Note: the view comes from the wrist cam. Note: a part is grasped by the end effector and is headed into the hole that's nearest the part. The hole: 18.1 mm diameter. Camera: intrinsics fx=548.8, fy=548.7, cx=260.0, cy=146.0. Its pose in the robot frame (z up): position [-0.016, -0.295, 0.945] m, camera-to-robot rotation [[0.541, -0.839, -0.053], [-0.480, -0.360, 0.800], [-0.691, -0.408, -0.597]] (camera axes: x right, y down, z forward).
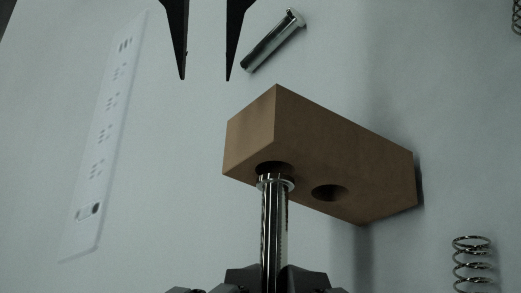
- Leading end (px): [275, 179]
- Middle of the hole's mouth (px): [275, 170]
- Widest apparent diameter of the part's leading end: 38 px
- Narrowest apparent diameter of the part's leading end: 16 px
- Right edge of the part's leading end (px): [294, 180]
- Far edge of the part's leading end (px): [274, 187]
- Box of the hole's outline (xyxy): [255, 160, 295, 180]
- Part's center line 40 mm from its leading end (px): [273, 268]
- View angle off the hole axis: 61°
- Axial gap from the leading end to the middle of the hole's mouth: 2 mm
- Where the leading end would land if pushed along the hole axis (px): [275, 175]
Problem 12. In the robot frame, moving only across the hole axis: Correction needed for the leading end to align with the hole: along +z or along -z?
+z
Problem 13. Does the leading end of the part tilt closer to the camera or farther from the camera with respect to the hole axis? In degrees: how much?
Closer, 4°
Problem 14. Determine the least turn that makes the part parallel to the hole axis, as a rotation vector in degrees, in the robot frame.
[-2, 3, 1]
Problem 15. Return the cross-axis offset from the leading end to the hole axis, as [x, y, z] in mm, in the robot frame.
[1.8, -1.9, 2.9]
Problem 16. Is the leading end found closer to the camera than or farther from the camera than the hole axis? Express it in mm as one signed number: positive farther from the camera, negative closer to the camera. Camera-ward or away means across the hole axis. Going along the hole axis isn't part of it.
4
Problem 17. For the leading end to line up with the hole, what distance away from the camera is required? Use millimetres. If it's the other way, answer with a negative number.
-4
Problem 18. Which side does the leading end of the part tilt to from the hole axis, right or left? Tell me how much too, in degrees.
Left, 1°
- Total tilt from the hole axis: 4°
